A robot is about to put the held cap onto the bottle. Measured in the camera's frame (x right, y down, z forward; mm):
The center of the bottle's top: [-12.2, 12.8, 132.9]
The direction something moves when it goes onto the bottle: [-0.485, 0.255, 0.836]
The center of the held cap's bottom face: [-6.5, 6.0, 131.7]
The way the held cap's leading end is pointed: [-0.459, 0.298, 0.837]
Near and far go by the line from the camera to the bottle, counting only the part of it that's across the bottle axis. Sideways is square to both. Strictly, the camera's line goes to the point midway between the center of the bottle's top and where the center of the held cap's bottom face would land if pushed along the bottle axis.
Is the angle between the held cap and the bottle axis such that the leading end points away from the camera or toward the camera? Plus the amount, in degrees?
0°
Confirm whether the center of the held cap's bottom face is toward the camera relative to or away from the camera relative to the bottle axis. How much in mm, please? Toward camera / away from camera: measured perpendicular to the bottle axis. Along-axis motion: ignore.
6 mm away
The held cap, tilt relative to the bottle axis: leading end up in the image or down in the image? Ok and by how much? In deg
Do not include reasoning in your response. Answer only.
3° down
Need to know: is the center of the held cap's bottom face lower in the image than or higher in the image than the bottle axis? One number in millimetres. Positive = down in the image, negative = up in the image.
-4
